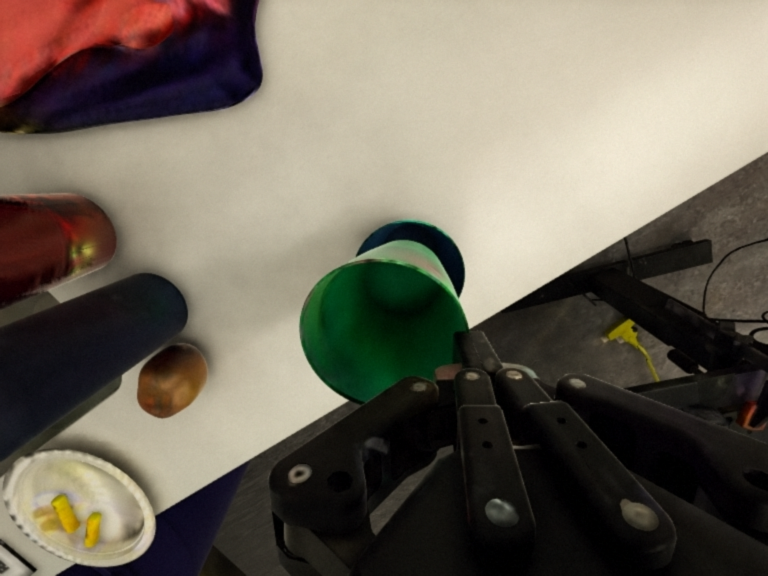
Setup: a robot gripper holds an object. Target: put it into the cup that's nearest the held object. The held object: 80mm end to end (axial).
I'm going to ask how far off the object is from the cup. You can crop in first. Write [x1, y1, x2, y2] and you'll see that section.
[280, 110, 540, 370]
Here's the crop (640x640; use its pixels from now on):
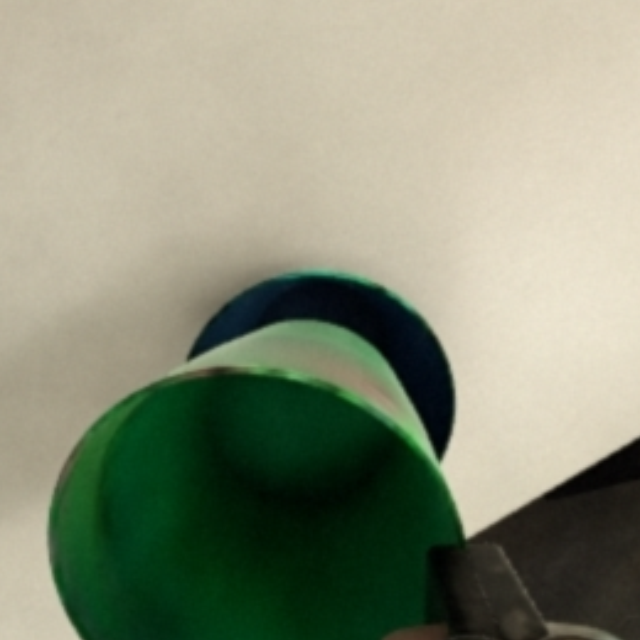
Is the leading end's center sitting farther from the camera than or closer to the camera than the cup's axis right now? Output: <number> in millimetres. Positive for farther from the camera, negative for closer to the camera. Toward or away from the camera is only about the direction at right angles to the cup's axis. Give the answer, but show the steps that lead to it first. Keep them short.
Leading end at [305, 415], cup at [315, 410]
Gap along the axis ≈ 20.9 mm
Pushed straight in, it lands at [306, 393]
Its miss has a component of 16.1 px closer to the camera
Scale that way ≈ 3.36 px/mm
Offset = 16.1 / 3.36 = 4.8 mm
So: -4.8
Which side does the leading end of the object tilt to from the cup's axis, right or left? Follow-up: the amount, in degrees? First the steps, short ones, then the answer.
Leading end at [305, 415]
50 mm back along its center line: [278, 499]
If it were straight, that would be at [300, 484]
The difference has a component of 21.6 px left
At about 4.67 px/mm, that's 21.6 / 4.67 = 4.6 mm
Its back end leans asin(4.6 / 50) = 5° that way, so its leading end points right
So: right, 5°
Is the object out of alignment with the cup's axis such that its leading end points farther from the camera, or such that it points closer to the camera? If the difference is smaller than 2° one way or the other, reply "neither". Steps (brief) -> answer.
Leading end at [305, 415]
50 mm back along its center line: [278, 499]
If it were straight, that would be at [300, 484]
The difference has a component of 16.5 px farther from the camera
At about 4.34 px/mm, that's 16.5 / 4.34 = 3.8 mm
Its back end leans asin(3.8 / 50) = 4° that way, so its leading end points closer to the camera
So: closer
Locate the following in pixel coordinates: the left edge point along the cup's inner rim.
[182, 404]
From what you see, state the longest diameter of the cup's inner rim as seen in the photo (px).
269 px
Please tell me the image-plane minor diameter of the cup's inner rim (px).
256 px
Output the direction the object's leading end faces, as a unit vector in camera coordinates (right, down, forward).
[0.16, -0.38, 0.91]
